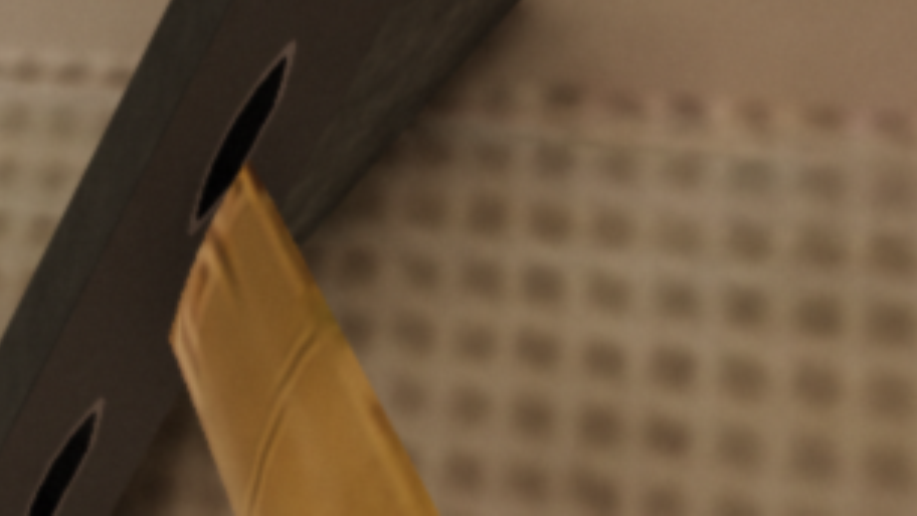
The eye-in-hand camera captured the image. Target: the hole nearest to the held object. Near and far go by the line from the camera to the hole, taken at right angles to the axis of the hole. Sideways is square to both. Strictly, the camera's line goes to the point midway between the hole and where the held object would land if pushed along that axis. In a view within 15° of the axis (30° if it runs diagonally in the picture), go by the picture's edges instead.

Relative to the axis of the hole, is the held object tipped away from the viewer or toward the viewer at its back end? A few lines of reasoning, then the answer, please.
If it were straight, the held object would be seen about 46° from end-on
It's seen about 33° from end-on
Its back end leans 46 - 33 = 13° toward the viewer, so its leading end points away from the viewer
So: Toward
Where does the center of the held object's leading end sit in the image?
(208,250)
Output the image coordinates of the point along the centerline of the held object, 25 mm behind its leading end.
(248,340)
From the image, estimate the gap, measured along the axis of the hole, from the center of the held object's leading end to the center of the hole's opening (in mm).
21.5
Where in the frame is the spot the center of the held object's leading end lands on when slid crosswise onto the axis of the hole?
(288,225)
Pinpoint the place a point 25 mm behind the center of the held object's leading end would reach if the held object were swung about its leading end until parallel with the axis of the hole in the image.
(266,366)
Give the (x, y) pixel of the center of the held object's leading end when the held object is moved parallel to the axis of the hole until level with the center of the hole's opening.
(165,163)
